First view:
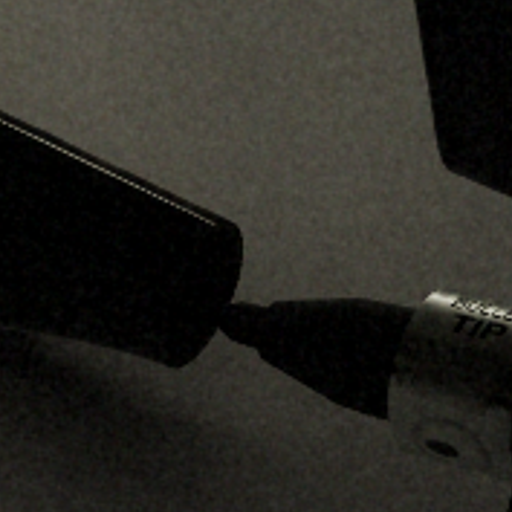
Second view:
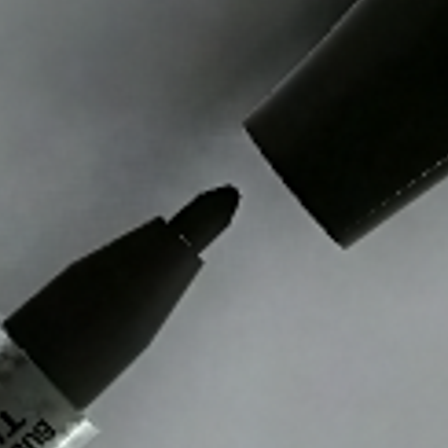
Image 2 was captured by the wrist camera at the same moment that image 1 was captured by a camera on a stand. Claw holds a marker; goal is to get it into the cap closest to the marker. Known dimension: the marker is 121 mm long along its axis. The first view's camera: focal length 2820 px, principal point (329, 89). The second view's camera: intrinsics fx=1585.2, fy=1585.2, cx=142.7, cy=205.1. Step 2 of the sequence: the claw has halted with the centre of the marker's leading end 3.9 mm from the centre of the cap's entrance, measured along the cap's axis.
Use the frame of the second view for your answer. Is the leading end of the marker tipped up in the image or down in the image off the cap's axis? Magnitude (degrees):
4° up
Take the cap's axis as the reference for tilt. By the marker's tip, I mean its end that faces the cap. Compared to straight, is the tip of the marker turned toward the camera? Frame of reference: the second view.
No
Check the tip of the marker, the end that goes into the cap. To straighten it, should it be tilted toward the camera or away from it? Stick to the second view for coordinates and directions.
Toward the camera
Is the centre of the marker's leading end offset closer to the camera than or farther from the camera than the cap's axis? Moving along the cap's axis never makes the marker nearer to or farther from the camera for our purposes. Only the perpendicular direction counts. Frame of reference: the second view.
closer
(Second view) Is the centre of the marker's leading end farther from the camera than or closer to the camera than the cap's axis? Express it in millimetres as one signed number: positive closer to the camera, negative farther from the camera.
+3.8
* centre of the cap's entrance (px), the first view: (201, 294)
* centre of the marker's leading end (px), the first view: (214, 315)
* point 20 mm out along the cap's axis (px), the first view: (380, 372)
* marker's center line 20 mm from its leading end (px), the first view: (395, 362)
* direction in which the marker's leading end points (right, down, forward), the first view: [-0.85, -0.18, 0.49]
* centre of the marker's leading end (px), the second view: (237, 188)
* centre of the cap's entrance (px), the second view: (294, 184)
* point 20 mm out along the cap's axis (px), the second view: (129, 316)
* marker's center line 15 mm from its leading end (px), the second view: (115, 300)
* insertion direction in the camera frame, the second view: [0.77, -0.62, -0.16]
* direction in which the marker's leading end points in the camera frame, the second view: [0.74, -0.67, 0.03]
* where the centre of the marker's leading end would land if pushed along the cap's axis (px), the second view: (271, 161)
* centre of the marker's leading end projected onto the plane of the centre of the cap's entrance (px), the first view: (179, 299)
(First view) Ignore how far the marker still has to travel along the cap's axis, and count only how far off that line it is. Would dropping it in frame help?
No
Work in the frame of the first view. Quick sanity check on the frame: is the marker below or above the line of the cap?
Below
